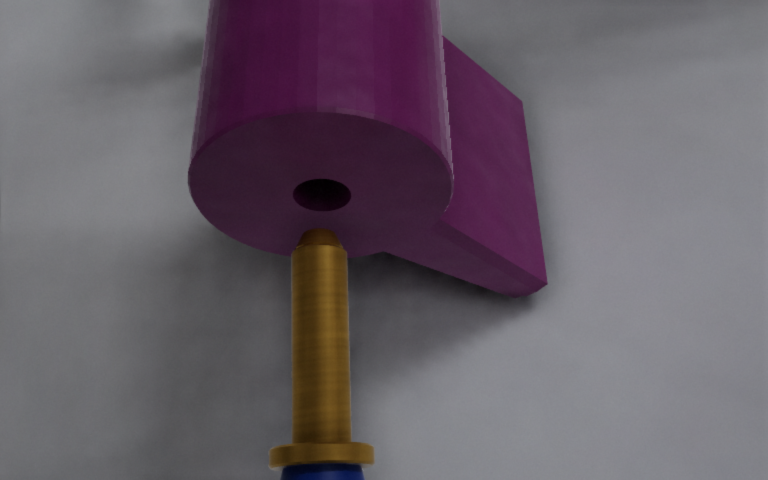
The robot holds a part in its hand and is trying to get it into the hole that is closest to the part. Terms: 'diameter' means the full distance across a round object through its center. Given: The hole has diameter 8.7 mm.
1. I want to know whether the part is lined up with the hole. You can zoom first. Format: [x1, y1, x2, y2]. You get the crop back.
[170, 30, 570, 430]
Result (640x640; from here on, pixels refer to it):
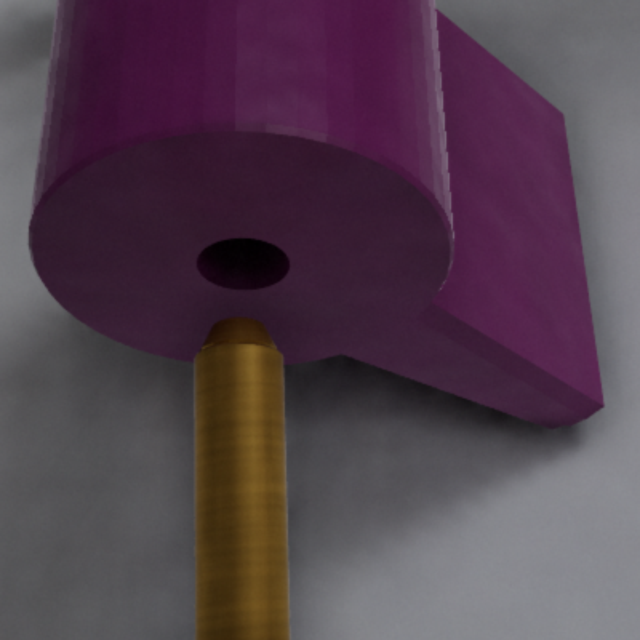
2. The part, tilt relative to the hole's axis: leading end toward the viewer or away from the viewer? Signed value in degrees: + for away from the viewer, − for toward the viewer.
-10.8
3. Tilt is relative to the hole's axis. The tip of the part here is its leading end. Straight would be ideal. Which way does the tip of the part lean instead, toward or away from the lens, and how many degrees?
Toward the lens, 10.8°
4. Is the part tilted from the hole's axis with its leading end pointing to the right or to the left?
Left
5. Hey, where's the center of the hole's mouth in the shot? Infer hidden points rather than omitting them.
(243, 264)
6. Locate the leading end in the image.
(238, 324)
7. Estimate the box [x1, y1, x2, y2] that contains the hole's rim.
[196, 238, 289, 290]
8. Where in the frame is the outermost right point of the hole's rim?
(289, 266)
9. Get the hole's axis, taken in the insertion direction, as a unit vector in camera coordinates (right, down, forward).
[-0.02, -0.86, 0.51]
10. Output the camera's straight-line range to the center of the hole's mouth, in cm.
12.3 cm
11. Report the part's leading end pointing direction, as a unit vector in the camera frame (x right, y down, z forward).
[-0.04, -0.94, 0.34]
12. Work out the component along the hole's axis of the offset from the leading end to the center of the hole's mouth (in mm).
6.4 mm
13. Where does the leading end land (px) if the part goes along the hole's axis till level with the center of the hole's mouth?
(239, 265)
